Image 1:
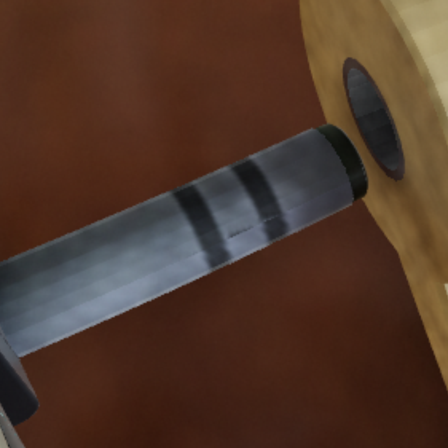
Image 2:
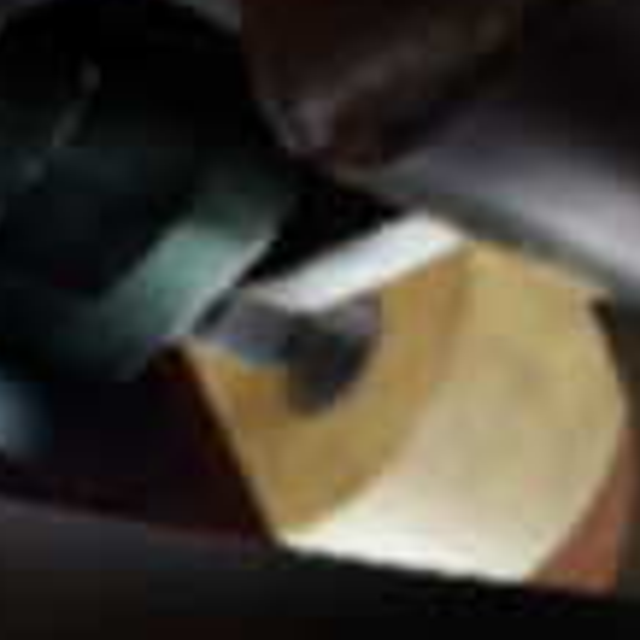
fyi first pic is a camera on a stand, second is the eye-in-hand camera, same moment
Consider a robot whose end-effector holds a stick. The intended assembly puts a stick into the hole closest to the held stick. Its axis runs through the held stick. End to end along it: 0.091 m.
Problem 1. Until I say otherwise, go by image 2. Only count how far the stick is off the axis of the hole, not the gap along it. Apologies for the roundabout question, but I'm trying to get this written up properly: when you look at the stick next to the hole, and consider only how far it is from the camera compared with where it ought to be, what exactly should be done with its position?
Move it closer to the camera
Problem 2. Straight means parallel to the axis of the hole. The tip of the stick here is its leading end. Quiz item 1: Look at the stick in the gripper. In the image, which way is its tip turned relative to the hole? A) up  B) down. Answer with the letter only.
A
